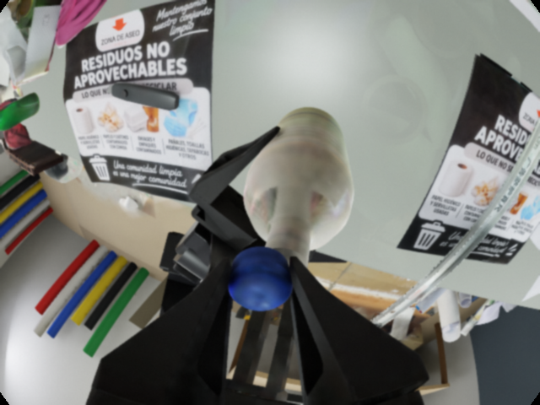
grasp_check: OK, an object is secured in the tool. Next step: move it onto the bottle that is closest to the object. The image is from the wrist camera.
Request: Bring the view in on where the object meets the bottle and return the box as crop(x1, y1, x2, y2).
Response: crop(230, 160, 380, 310)
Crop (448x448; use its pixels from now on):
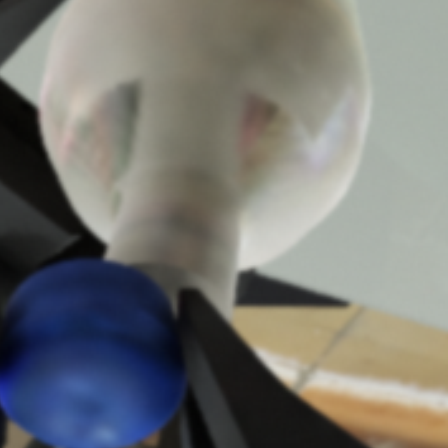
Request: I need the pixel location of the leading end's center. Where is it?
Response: (89, 332)
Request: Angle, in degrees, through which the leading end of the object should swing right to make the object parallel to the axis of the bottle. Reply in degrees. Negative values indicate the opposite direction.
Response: 11
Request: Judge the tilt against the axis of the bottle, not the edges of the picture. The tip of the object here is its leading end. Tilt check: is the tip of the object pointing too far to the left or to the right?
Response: left
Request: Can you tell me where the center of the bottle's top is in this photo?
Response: (161, 310)
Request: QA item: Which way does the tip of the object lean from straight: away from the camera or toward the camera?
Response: The tip leans 20° away from the camera.
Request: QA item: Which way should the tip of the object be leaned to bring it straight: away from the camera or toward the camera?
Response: The tip should be leaned 20° toward the camera.
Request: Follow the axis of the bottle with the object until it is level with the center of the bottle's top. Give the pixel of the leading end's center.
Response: (102, 291)
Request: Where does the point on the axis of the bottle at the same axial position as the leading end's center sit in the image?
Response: (151, 352)
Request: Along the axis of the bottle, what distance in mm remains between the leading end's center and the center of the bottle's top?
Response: 9 mm
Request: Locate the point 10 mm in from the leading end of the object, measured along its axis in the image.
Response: (90, 371)
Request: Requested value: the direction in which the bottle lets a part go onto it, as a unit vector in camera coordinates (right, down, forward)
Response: [0.21, -0.58, 0.78]
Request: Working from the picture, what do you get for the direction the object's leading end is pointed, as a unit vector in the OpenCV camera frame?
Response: [-0.04, -0.33, 0.94]
